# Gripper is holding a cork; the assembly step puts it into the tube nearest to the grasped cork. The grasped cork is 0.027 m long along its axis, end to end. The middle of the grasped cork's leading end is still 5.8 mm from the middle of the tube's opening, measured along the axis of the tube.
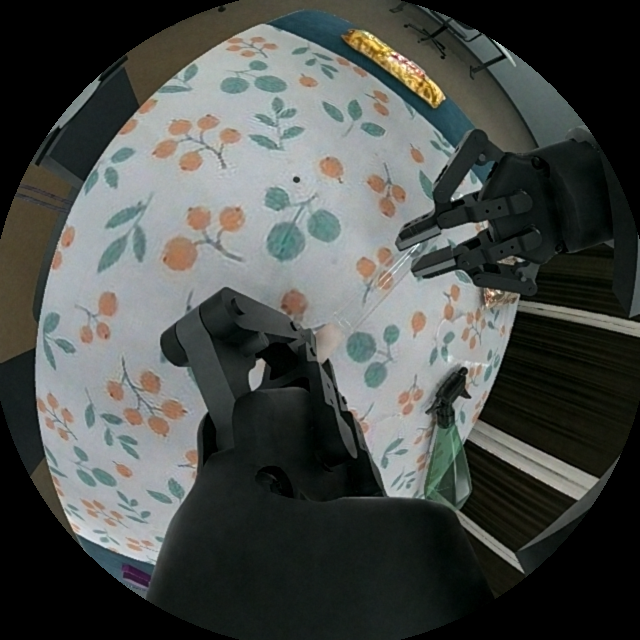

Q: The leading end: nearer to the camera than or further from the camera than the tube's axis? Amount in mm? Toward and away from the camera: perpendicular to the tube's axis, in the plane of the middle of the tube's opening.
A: Unclear from this view: somewhere between 7.0 mm nearer and 7.0 mm further. A closer look or another angle would help.
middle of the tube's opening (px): (343, 323)
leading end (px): (336, 330)
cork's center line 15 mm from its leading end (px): (322, 344)
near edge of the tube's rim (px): (345, 321)
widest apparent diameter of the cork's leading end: 23 px
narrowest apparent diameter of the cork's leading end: 7 px
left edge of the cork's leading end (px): (328, 322)
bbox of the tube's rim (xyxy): [334, 314, 352, 332]
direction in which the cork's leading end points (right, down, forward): [0.70, -0.66, 0.28]
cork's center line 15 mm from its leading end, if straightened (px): (322, 345)
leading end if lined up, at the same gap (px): (337, 329)
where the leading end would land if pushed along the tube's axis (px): (342, 324)
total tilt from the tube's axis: 7°
